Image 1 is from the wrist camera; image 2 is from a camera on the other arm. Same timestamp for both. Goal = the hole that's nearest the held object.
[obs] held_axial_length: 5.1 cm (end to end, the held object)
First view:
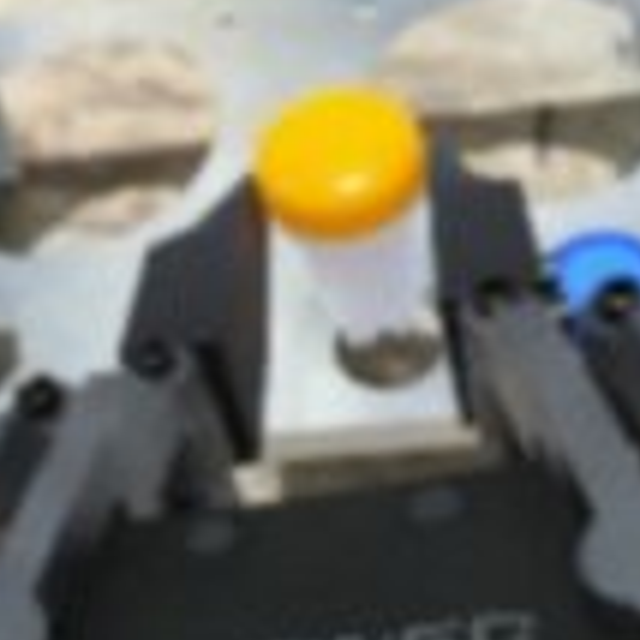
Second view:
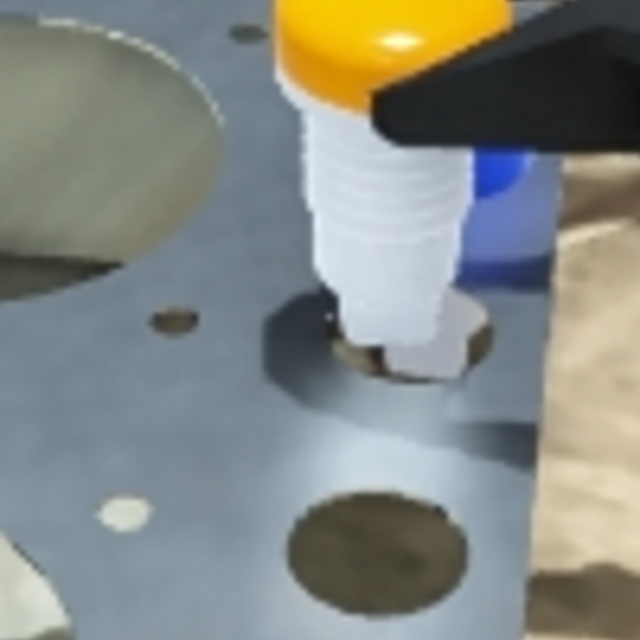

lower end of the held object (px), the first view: (380, 319)
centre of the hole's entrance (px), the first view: (389, 341)
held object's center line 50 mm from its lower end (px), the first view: (333, 136)
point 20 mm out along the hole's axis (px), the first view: (375, 278)
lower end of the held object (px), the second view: (384, 314)
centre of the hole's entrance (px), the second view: (410, 328)
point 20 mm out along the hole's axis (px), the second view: (415, 203)
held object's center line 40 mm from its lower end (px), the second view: (392, 54)
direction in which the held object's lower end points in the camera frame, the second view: [0.08, 0.65, 0.75]
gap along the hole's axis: 2.9 mm
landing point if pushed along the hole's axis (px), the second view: (383, 332)
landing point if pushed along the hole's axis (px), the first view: (382, 328)
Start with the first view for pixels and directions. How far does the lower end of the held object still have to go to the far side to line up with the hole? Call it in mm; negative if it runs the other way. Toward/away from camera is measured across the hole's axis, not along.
-3.5
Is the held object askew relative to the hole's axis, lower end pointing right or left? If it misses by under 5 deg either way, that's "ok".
ok
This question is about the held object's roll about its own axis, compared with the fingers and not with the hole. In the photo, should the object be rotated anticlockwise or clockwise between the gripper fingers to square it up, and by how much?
It should be rotated 7.8° clockwise between the fingers.
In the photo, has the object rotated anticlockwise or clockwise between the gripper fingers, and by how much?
It has rotated 7.8° anticlockwise between the fingers.
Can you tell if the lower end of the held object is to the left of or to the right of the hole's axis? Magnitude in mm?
left, 0.7 mm
